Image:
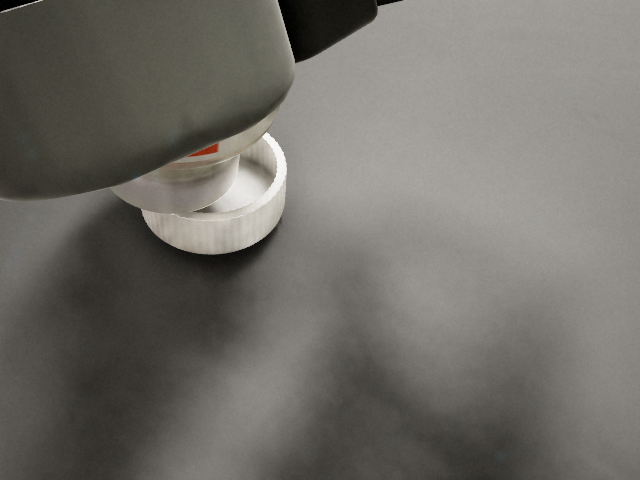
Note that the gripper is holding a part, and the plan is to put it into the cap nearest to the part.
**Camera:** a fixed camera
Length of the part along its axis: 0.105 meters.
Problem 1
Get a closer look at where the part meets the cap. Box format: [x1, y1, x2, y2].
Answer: [10, 0, 350, 340]
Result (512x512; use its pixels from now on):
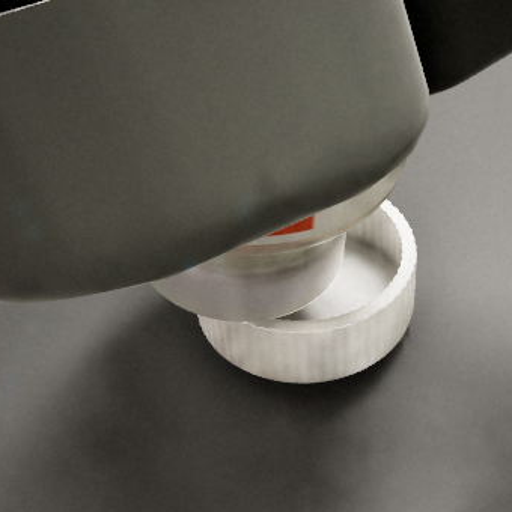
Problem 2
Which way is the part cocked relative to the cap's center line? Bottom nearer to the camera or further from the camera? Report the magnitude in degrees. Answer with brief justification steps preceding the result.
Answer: If it were straight, the part would be seen about 47° from end-on
It's seen about 42° from end-on
Its top leans 47 - 42 = 5° nearer to the camera, so its bottom points further from the camera
Final answer: 5° further
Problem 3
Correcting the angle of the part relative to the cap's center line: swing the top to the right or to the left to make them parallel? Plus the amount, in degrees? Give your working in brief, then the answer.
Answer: Bottom at [241, 241]
10 mm back along its center line: [241, 199]
If it were straight, that would be at [235, 196]
The difference has a component of 5.8 px to the right
At about 6.29 px/mm, that's 5.8 / 6.29 = 0.9 mm
Its top leans asin(0.9 / 10) = 5° that way, so its bottom points to the left
Final answer: 5° left
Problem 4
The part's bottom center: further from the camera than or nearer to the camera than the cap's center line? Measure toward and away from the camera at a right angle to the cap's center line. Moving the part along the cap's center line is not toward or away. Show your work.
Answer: Bottom at [241, 241], cap at [303, 247]
Gap along the axis ≈ 3.2 mm
Pushed straight in, it lands at [243, 254]
Its miss has a component of 3.0 px nearer to the camera
Scale that way ≈ 4.01 px/mm
Offset = 3.0 / 4.01 = 0.7 mm
Final answer: Nearer
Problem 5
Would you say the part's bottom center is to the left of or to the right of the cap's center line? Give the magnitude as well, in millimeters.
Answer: 10.4 mm left
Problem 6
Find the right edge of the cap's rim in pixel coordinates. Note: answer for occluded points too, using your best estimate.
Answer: [402, 239]
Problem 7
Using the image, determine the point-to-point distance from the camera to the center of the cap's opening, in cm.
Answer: 17.5 cm
